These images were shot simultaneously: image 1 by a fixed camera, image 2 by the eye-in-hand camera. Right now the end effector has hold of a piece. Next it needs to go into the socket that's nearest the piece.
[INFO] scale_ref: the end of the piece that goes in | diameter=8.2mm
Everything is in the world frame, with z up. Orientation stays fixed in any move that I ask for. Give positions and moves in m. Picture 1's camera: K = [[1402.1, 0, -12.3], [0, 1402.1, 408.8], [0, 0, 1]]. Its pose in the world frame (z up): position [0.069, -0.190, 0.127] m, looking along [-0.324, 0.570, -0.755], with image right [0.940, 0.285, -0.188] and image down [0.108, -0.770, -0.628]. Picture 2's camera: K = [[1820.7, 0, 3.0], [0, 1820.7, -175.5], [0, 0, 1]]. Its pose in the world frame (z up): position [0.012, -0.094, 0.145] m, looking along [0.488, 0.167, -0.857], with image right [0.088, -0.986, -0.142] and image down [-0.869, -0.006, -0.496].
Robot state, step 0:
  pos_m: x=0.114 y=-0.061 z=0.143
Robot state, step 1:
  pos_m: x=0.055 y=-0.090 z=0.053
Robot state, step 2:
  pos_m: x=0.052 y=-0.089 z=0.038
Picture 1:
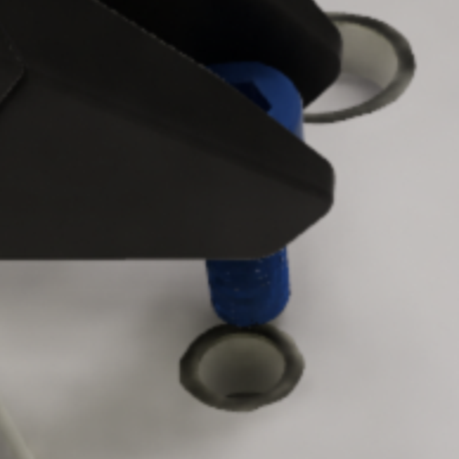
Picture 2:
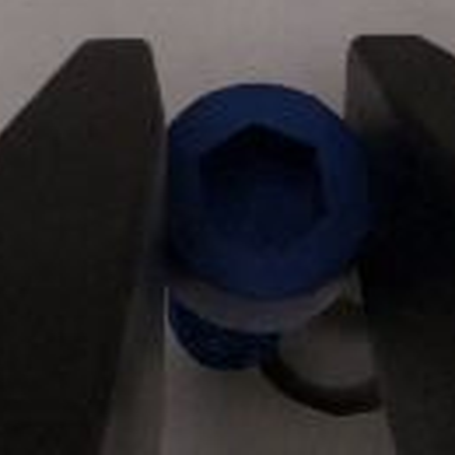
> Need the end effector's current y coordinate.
-0.089

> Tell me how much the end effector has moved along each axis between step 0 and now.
x=-0.062 y=-0.028 z=-0.105

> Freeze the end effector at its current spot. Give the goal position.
x=0.052 y=-0.089 z=0.038

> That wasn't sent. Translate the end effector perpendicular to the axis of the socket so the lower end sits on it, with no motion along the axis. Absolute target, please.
x=0.052 y=-0.096 z=0.038
